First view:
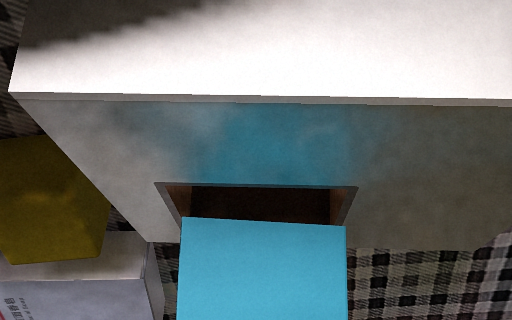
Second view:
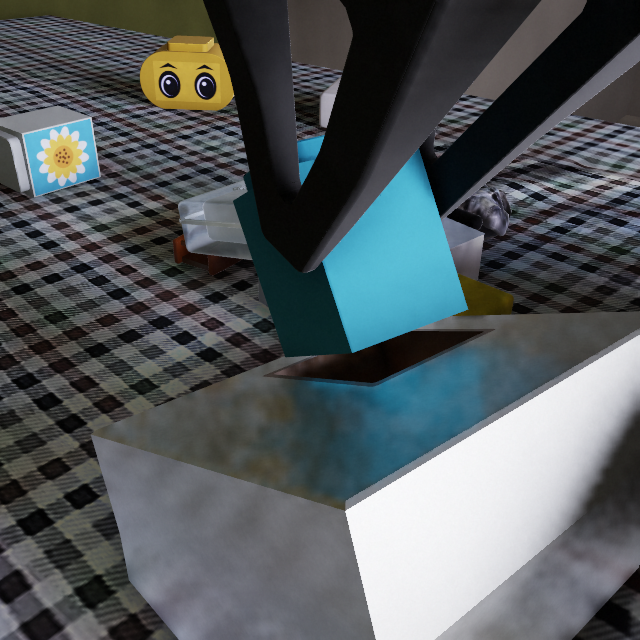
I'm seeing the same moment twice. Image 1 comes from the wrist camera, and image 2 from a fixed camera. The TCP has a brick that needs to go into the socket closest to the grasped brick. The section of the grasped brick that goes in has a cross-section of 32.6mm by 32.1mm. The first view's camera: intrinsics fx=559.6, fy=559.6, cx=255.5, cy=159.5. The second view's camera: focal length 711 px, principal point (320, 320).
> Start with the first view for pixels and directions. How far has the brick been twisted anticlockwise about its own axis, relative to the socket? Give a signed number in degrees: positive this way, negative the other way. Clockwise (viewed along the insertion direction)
-8

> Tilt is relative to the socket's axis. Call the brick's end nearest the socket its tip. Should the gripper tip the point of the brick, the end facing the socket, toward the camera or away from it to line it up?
Away from it

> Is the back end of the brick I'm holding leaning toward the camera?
No.

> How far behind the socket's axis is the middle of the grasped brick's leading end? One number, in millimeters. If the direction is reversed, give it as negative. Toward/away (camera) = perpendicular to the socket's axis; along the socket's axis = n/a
0.1

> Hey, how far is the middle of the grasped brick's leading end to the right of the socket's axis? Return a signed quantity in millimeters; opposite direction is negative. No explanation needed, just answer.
-0.3

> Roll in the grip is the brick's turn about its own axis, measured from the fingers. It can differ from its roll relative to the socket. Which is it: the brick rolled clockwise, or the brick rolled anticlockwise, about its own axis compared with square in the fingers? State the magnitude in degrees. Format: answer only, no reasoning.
7° clockwise
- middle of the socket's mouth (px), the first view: (257, 213)
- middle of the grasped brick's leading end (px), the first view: (255, 232)
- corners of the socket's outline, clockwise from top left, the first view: (161, 184), (347, 189), (331, 235), (189, 231)
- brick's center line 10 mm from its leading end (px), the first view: (253, 278)
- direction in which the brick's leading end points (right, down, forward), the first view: [0.03, -0.96, 0.27]
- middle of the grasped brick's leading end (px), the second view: (373, 335)
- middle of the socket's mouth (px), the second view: (376, 353)
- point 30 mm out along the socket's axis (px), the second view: (348, 223)
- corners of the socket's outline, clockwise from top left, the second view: (270, 374), (378, 331), (487, 330), (374, 383)
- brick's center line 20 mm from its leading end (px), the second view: (348, 250)
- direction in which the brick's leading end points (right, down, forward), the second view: [0.29, 0.95, 0.07]
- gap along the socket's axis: 4.2 mm
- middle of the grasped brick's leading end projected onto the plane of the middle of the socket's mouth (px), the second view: (377, 352)
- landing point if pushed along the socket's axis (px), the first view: (256, 213)

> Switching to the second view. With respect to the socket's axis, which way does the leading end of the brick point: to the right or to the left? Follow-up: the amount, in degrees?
4° right

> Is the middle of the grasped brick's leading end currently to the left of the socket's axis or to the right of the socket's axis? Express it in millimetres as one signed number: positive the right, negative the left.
0.2
